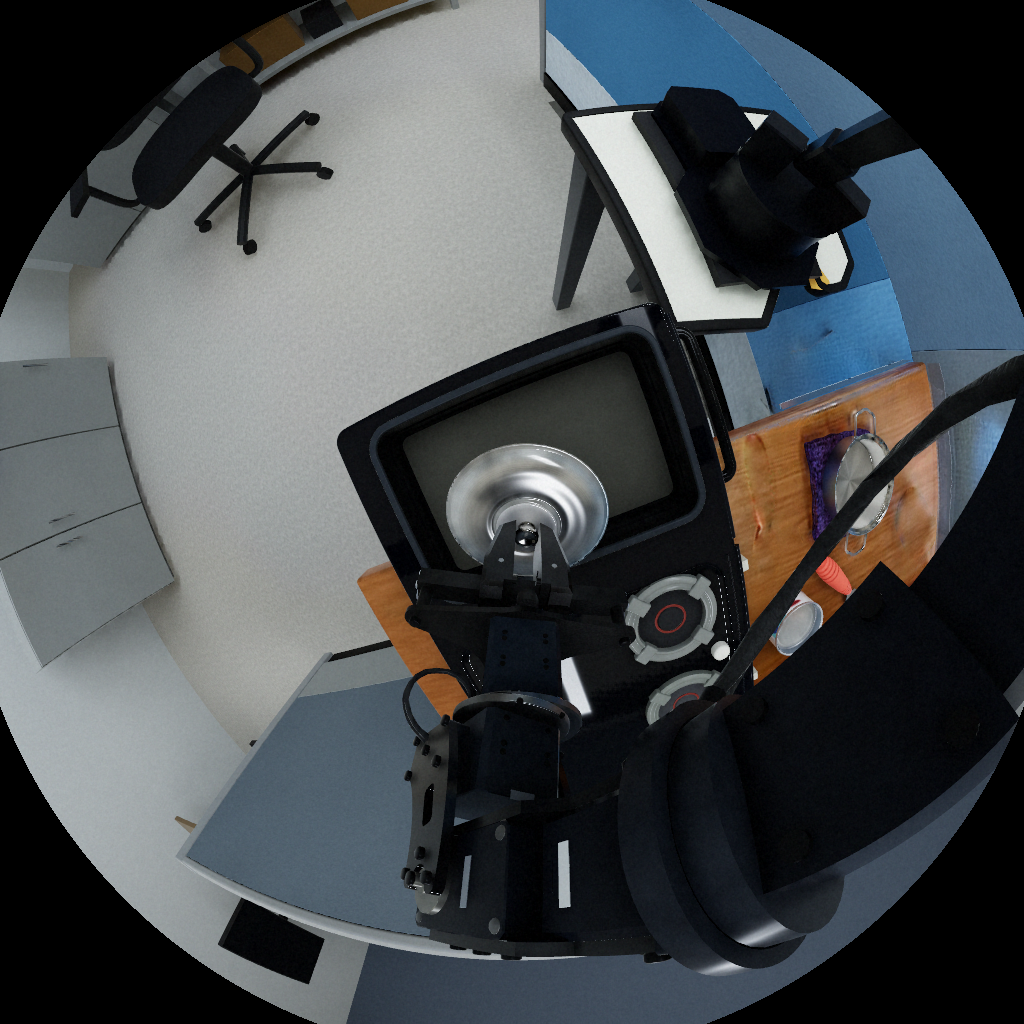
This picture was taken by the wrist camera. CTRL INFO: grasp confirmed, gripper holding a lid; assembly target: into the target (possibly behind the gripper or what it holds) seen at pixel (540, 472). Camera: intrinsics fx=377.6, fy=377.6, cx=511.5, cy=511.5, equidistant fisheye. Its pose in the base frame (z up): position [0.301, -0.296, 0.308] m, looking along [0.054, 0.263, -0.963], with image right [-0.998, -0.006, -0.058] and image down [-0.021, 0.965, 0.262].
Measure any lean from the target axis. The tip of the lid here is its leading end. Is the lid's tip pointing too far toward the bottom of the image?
No
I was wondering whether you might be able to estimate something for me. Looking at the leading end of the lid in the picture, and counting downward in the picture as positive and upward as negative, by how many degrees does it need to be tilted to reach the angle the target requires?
+20°
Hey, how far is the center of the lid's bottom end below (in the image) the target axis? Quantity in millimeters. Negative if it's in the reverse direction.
+19.1
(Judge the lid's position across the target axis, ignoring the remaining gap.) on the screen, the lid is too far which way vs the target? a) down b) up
a
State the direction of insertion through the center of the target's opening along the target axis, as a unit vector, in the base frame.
[0.00, 0.00, -1.00]
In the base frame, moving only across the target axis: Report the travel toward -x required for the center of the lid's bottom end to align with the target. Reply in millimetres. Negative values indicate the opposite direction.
+8.1
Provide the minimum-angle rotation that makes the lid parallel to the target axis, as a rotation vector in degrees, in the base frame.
[20, 0, 0]
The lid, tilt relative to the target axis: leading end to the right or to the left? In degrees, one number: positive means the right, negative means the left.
0
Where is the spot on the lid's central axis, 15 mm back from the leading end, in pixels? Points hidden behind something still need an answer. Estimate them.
(526, 533)
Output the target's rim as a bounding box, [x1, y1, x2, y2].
[368, 326, 704, 603]
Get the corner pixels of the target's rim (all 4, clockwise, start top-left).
(368, 439), (644, 326), (704, 509), (446, 603)
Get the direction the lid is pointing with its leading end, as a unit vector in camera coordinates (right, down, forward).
[0.05, -0.58, 0.81]
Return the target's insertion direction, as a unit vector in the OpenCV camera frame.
[0.06, -0.26, 0.96]
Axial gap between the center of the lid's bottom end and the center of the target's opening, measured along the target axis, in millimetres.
Can't tell exactly when looking along the axis: roughly 42 to 69 mm. A side view would help.
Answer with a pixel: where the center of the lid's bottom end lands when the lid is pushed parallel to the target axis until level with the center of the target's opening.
(528, 498)
